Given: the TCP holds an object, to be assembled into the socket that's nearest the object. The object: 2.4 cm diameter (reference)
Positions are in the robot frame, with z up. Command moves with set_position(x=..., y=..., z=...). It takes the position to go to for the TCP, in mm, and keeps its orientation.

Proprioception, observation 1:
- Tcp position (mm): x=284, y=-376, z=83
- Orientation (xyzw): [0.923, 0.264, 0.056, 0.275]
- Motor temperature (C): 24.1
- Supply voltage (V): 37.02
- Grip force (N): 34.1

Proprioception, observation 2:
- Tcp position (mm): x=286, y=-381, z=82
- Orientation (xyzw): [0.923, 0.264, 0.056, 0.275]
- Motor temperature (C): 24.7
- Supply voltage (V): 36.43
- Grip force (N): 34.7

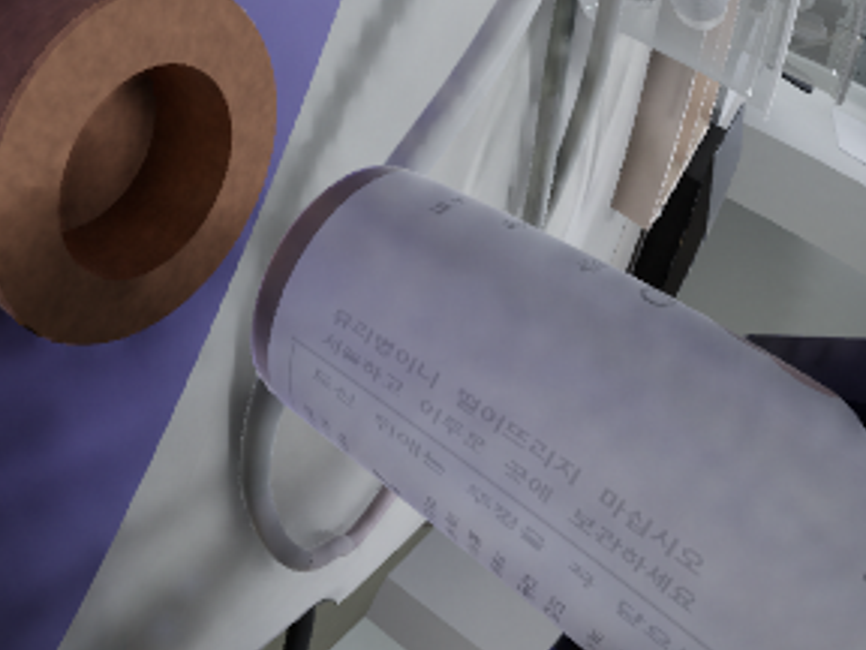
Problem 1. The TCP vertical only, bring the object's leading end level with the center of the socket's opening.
set_position(x=286, y=-381, z=58)

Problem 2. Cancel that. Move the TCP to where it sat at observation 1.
set_position(x=284, y=-376, z=83)
